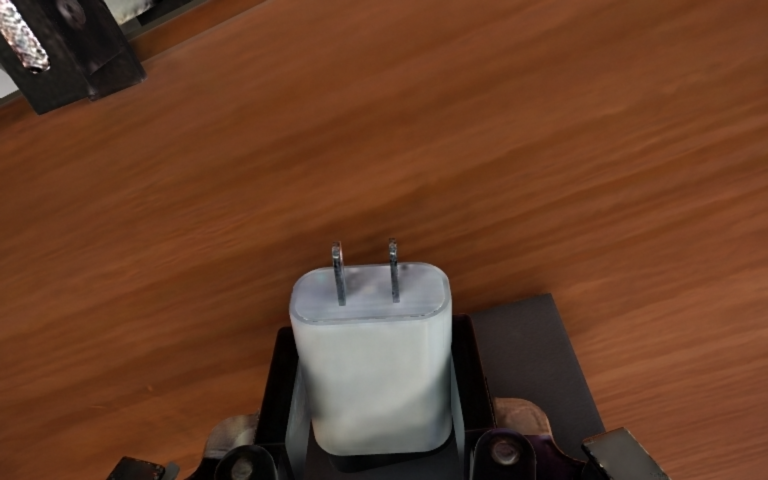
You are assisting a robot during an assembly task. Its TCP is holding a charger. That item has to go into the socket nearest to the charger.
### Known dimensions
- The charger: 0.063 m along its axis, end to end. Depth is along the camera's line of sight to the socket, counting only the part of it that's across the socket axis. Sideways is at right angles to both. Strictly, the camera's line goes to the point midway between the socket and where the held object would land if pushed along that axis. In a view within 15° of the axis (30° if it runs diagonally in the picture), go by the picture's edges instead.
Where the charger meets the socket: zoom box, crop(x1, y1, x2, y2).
crop(150, 80, 550, 480)
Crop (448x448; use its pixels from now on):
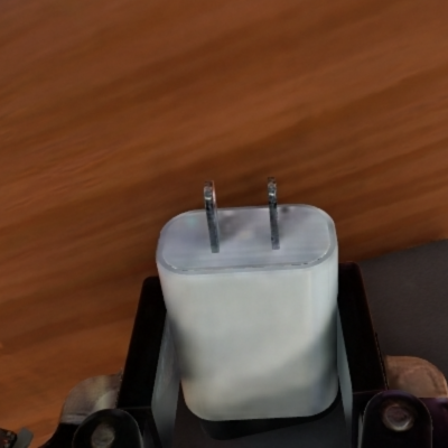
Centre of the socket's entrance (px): (269, 390)
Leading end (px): (261, 381)
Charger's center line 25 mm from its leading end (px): (253, 310)
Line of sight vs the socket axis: 42 deg
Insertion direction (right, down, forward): [0.33, 0.79, 0.53]
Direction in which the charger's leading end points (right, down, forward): [0.07, 0.83, 0.55]
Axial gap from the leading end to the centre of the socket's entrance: 8 mm
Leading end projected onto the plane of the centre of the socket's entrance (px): (270, 399)
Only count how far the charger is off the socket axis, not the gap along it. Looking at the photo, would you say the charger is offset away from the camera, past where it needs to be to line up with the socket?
No
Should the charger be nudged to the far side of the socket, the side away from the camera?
Yes
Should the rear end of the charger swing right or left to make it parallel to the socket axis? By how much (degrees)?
14 deg left
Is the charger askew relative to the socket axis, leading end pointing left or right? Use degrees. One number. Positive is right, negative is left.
-14
